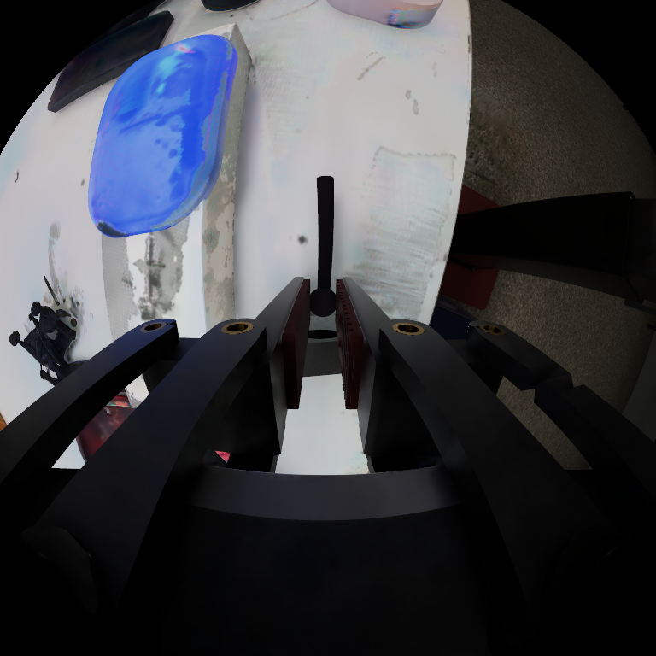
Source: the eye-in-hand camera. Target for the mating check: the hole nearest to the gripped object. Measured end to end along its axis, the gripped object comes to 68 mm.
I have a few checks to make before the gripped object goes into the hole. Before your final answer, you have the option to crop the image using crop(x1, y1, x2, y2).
crop(220, 190, 420, 390)
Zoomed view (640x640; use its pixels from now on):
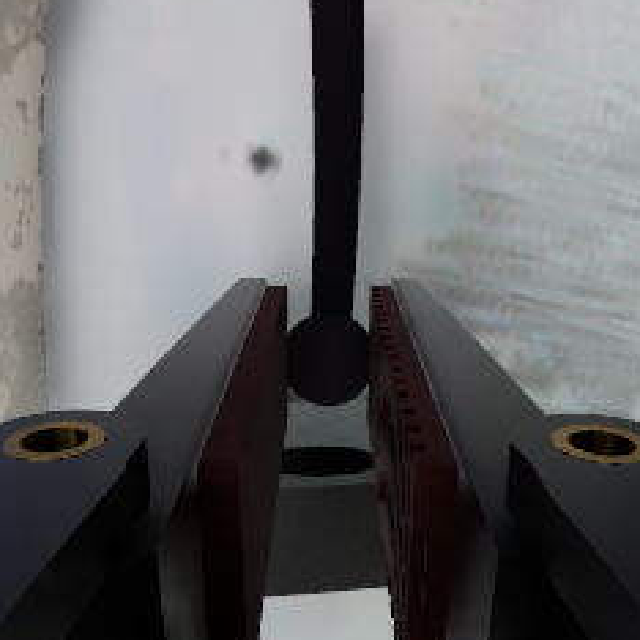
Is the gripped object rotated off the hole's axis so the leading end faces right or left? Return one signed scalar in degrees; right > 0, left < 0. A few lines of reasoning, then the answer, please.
Leading end at (328, 406)
50 mm back along its center line: (329, 74)
If it were straight, that would be at (324, 75)
The difference has a component of 5.3 px right
At about 6.93 px/mm, that's 5.3 / 6.93 = 0.8 mm
Its rear end leans asin(0.8 / 50) = 1° that way, so its leading end points left
=> -1
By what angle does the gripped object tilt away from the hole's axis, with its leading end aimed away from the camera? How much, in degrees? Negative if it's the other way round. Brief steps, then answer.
If it were straight, the gripped object would be seen about 75° from end-on
It's seen about 75° from end-on
Its rear end leans 75 - 75 = 0°
=> 0
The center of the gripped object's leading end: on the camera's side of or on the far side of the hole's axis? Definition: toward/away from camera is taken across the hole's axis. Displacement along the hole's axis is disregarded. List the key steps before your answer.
Leading end at (328, 406), hole at (320, 460)
Gap along the axis ≈ 9.5 mm
Pushed straight in, it lands at (329, 464)
Its miss has a component of 4.3 px towards the camera
Scale that way ≈ 2.02 px/mm
Offset = 4.3 / 2.02 = 2.1 mm
=> Camera's side
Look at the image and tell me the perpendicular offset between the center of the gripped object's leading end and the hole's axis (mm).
2.6 mm
